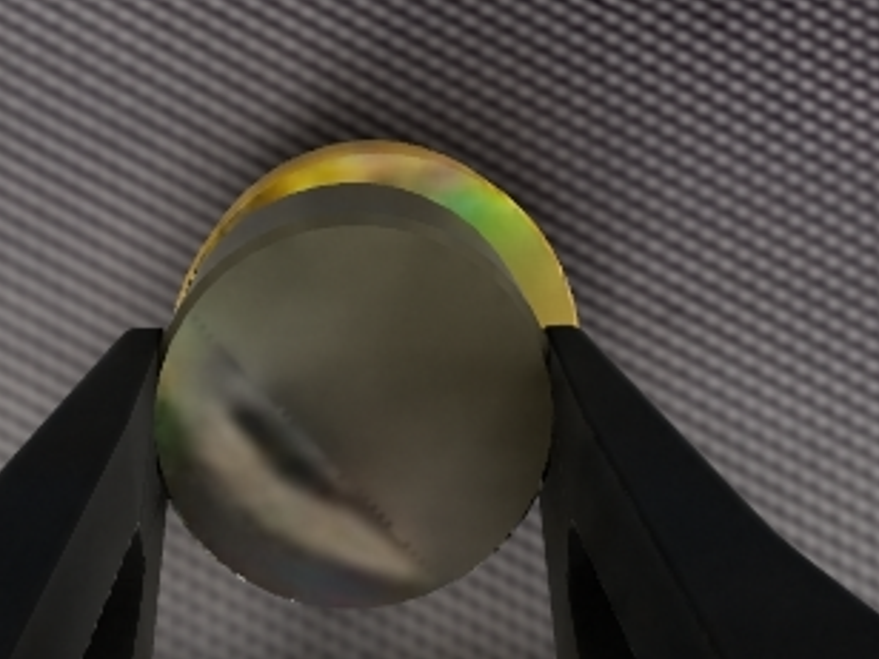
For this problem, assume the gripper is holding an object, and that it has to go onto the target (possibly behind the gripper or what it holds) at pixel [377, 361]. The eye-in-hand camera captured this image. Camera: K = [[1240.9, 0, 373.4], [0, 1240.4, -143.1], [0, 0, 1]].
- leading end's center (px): [352, 357]
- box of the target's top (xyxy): [165, 149, 584, 580]
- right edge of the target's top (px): [581, 325]
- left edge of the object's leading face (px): [173, 385]
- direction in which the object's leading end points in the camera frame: [-0.03, -0.08, 1.00]

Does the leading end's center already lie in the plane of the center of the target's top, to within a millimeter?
no
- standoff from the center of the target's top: 9 mm
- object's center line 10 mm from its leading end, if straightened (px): [357, 398]
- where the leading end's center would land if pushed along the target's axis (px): [349, 325]
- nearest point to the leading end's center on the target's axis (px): [383, 396]

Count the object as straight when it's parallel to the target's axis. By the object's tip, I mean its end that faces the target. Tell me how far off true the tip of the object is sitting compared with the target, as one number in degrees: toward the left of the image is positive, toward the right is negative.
-3°

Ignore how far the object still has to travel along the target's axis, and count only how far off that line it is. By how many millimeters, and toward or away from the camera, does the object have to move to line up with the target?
4 mm away from the camera.

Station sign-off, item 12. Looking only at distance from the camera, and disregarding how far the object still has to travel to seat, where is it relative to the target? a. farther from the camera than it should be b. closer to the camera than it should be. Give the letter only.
b

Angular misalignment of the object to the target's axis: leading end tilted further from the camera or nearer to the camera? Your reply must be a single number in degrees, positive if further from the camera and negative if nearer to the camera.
-9

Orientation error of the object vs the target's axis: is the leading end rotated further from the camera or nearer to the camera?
nearer
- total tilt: 9 deg
